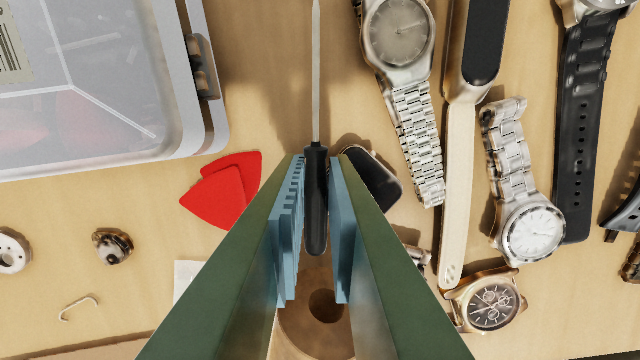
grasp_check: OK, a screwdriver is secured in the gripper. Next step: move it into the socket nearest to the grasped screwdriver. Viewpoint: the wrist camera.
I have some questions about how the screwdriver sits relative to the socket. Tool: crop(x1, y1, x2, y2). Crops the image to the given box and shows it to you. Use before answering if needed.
crop(190, 90, 440, 340)
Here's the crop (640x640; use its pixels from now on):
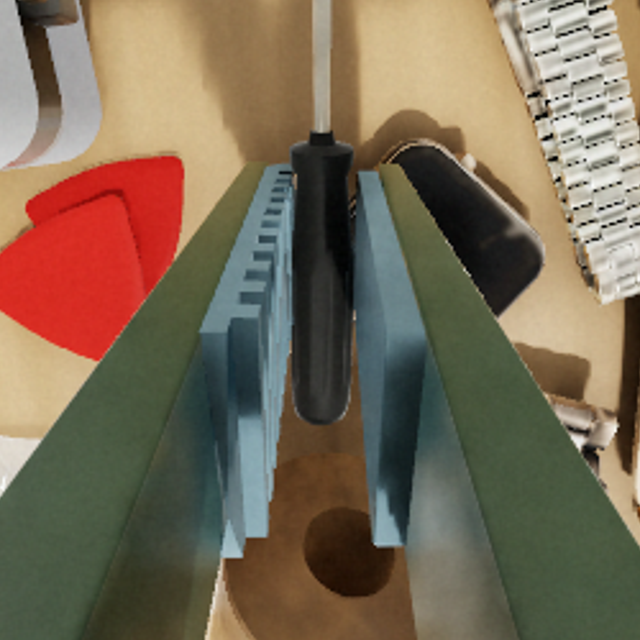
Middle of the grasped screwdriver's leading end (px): (321, 411)
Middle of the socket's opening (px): (349, 548)
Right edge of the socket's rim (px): (395, 563)
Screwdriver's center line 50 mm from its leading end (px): (321, 130)
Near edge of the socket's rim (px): (340, 595)
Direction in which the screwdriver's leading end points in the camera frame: [-0.01, 0.92, 0.39]
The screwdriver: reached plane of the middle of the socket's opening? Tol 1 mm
No
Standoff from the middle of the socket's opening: 11.1 mm
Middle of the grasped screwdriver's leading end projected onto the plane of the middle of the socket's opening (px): (310, 457)
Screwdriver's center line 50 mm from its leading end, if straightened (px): (381, 136)
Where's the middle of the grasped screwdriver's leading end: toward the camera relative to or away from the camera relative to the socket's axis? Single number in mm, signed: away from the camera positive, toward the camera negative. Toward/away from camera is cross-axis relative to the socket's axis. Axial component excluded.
15.4
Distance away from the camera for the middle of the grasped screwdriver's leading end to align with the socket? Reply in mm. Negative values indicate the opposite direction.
-15.4
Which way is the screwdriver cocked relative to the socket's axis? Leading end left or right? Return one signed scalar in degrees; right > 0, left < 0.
10
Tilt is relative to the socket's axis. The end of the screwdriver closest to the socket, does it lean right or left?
It leans right.
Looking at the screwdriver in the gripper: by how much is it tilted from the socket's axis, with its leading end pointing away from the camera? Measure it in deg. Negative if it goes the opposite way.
2
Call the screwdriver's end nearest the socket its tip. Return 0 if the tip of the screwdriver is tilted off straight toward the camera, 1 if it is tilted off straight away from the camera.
1
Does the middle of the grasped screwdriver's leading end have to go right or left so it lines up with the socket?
Right
